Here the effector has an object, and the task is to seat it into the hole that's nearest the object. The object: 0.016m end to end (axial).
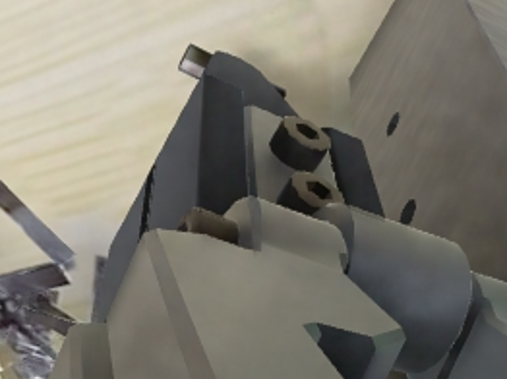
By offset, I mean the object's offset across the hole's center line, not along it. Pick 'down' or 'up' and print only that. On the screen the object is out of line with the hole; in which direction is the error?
up
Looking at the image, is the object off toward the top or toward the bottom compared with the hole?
It's off toward the top of the image.
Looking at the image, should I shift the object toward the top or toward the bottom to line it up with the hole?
Shift it toward the bottom of the image.
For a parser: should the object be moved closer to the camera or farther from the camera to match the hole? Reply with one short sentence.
It should be moved closer to the camera.
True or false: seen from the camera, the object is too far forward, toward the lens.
False
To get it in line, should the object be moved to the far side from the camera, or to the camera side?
To the camera side, 3.5 mm.
